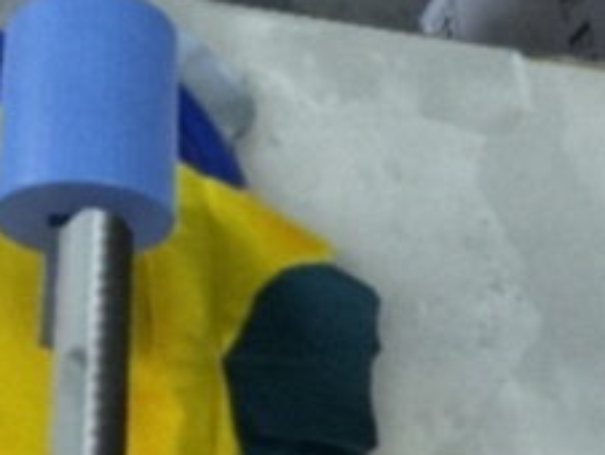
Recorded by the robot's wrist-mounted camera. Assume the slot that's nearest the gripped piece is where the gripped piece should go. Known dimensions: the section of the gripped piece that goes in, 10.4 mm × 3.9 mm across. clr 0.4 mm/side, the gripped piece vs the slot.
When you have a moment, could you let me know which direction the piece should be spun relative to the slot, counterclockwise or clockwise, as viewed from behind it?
Counterclockwise
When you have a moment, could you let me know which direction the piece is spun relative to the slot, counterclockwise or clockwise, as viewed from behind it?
Clockwise
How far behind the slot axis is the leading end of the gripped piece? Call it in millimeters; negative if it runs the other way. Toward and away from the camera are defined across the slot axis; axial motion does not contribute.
-8
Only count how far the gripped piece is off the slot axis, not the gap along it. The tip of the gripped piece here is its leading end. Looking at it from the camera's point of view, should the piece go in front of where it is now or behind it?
behind
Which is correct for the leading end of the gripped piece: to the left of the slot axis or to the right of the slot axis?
Right
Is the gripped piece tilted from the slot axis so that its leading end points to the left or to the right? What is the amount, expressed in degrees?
0 degrees
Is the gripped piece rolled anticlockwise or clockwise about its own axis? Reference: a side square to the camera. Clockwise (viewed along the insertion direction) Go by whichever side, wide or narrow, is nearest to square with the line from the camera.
Clockwise
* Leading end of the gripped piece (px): (97, 215)
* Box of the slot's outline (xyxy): [46, 213, 119, 231]
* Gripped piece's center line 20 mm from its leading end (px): (92, 343)
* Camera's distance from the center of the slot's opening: 17.5 cm
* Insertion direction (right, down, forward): [0.04, -0.90, 0.44]
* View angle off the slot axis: 65 degrees
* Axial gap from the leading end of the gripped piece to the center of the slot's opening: 2 mm
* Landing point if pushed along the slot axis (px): (98, 202)
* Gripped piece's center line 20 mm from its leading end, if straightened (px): (92, 341)
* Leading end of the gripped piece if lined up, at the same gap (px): (81, 235)
